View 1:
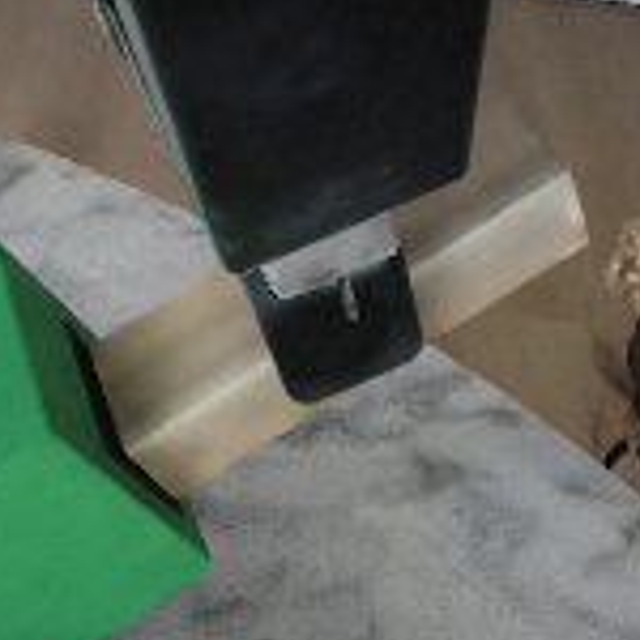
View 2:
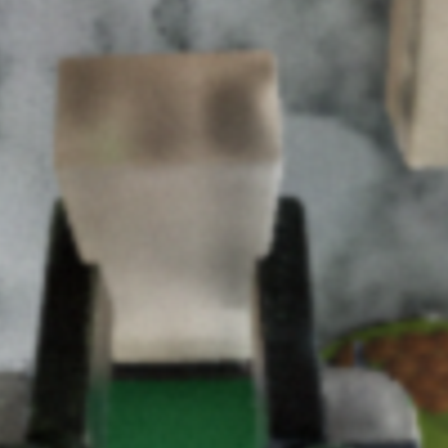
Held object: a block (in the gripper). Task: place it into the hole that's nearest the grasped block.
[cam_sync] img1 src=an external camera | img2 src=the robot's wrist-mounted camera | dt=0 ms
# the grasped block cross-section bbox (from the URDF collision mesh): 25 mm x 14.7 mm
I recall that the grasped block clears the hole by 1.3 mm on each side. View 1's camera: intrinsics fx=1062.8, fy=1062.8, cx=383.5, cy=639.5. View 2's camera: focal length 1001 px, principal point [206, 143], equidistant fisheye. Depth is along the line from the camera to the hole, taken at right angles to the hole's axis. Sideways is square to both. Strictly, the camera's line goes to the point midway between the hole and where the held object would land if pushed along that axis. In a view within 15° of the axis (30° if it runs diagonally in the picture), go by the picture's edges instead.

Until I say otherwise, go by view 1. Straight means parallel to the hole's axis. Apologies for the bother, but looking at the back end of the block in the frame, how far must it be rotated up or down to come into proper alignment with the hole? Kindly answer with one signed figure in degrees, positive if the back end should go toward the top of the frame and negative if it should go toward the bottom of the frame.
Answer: +2°
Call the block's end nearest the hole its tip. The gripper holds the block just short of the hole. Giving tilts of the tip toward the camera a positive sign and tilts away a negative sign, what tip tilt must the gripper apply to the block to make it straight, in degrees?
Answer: -2°
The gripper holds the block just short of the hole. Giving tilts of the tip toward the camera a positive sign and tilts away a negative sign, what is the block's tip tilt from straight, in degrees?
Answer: +2°
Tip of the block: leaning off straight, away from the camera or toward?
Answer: Toward
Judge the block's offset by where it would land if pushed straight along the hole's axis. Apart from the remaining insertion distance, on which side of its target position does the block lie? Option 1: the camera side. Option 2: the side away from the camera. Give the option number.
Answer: 1
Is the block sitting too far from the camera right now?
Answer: No
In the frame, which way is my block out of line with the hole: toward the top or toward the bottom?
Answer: bottom
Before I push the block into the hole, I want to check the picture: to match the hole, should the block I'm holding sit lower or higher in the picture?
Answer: higher
